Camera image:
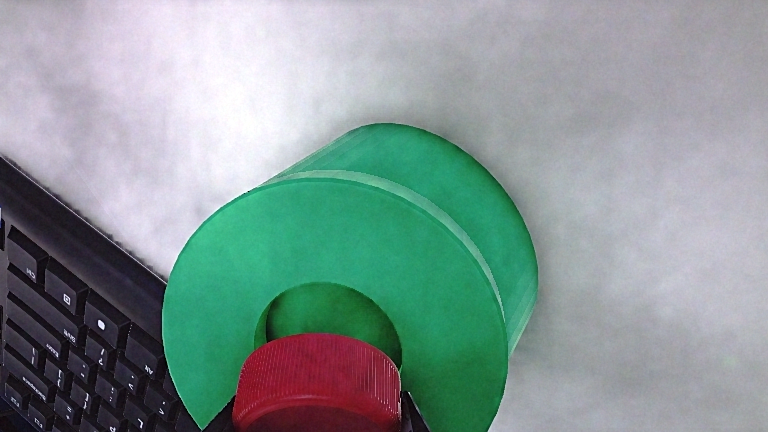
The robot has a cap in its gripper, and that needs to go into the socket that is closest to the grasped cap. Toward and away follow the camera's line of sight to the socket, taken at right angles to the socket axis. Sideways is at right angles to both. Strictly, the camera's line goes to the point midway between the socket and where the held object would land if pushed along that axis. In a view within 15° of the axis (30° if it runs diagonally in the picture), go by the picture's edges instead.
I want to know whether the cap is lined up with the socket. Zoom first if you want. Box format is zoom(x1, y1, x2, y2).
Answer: zoom(190, 142, 480, 432)
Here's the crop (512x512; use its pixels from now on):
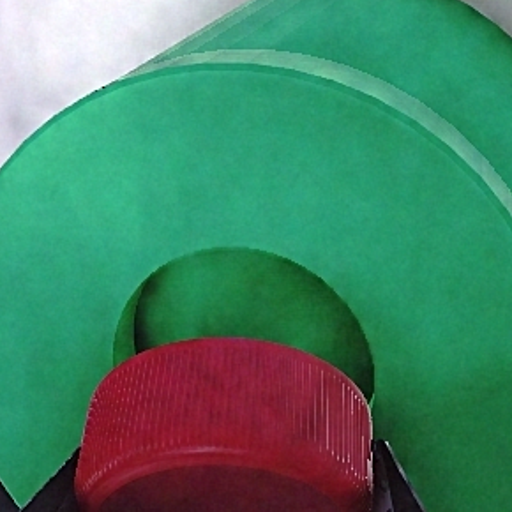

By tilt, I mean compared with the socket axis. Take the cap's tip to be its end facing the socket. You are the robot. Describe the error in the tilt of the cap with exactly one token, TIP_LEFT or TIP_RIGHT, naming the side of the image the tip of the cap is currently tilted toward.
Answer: TIP_LEFT

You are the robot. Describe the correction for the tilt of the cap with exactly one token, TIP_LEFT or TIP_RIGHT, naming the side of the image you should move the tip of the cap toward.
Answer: TIP_RIGHT

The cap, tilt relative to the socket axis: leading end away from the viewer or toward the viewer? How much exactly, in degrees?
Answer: Toward, 20.2°

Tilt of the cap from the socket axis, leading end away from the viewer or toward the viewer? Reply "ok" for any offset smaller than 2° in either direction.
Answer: Toward

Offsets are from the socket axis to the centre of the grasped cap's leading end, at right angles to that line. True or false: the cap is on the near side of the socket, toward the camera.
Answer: True

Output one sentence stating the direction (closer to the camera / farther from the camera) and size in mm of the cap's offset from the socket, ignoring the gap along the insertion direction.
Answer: The cap is 2.5 mm closer to the camera.

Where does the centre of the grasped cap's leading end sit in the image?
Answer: (231, 425)

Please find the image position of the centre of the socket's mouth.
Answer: (241, 373)

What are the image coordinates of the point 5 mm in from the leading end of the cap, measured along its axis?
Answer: (227, 466)

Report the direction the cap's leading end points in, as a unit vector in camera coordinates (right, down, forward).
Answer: [-0.01, -0.64, 0.77]

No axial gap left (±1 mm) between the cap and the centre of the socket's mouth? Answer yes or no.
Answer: No

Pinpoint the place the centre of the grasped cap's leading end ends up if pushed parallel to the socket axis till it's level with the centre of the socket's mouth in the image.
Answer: (261, 363)

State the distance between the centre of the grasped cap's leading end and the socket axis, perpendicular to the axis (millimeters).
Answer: 3.0 mm
